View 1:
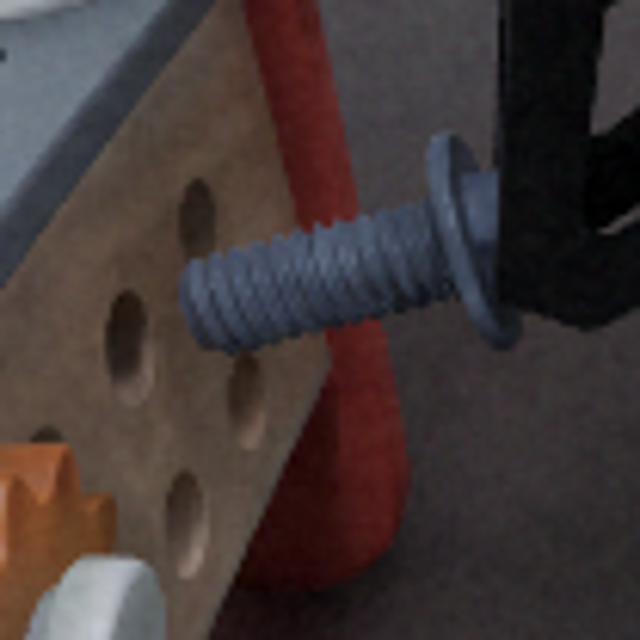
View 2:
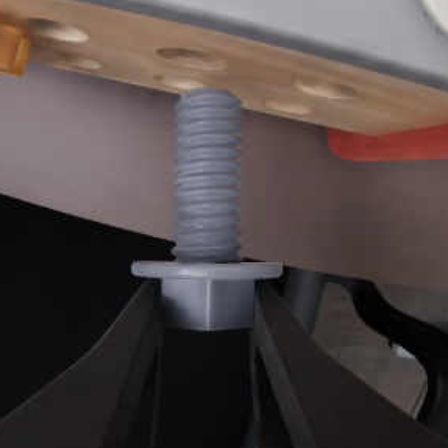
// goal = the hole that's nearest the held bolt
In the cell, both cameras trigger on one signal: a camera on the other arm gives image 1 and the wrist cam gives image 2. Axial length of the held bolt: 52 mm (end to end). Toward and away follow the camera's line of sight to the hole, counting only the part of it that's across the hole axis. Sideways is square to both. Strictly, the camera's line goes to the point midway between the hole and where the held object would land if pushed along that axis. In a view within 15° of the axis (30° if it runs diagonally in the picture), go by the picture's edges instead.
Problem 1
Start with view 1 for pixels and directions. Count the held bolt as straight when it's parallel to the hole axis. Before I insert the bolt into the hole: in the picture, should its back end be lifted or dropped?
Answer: Dropped
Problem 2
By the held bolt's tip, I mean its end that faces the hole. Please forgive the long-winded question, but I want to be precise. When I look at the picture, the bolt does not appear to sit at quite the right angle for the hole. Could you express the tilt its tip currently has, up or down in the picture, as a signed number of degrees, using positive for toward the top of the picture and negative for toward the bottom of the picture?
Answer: -13°
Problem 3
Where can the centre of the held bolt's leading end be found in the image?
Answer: [196, 308]
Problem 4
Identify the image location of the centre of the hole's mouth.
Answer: [130, 347]
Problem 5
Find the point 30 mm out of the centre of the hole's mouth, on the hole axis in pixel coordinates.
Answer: [338, 338]
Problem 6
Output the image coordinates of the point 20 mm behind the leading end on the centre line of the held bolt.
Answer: [332, 272]
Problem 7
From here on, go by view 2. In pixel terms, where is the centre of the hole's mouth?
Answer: [192, 59]
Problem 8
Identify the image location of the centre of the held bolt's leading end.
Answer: [210, 96]
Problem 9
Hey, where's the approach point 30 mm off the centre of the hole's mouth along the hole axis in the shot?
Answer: [166, 181]
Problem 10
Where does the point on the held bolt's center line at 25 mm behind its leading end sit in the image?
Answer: [209, 202]
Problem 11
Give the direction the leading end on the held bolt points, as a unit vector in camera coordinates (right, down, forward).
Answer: [0.01, -0.95, 0.30]
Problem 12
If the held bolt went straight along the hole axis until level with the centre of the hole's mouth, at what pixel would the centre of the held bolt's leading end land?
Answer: [217, 62]
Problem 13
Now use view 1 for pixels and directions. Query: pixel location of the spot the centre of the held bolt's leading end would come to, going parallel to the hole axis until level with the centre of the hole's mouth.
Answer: [139, 312]
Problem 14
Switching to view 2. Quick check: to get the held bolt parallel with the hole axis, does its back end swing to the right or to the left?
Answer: left
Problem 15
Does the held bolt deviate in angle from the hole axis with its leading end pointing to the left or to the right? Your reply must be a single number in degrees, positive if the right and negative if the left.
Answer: -10
